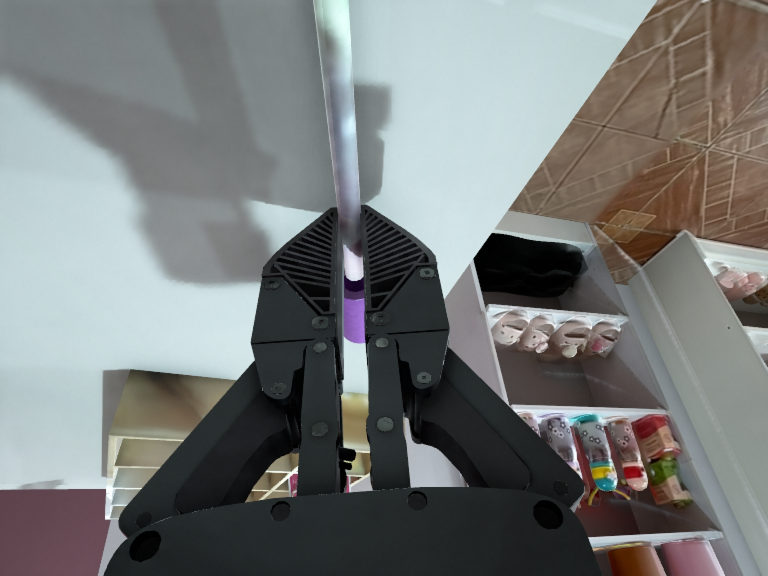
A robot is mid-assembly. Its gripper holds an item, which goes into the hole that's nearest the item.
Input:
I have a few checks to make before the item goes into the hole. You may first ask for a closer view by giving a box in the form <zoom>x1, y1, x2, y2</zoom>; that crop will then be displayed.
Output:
<zoom>310, 220, 410, 320</zoom>
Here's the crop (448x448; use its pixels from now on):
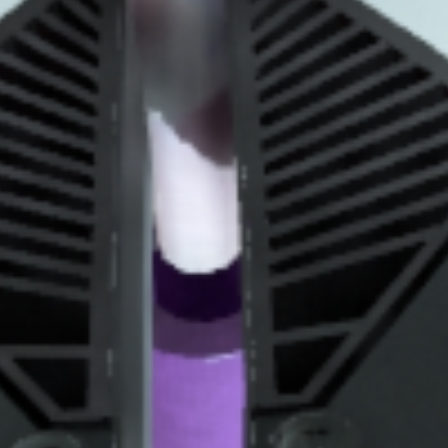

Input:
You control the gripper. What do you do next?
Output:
Shift the item 3 mm closer to the camera. Then push it straight in.

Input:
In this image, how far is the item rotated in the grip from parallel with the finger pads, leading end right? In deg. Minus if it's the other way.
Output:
0

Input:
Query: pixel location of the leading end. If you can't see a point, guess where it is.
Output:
(201, 249)

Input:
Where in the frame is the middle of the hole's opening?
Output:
(204, 274)

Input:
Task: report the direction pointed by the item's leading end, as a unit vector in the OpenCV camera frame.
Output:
[0.00, 0.57, 0.82]

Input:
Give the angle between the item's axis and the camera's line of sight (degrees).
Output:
36

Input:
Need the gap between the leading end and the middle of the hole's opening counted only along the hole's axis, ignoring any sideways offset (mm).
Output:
1

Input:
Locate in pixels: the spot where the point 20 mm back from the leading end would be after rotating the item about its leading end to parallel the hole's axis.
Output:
(188, 127)

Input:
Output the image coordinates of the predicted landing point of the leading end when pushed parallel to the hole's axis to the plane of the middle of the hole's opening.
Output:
(202, 254)

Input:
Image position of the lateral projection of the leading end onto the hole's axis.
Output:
(203, 269)
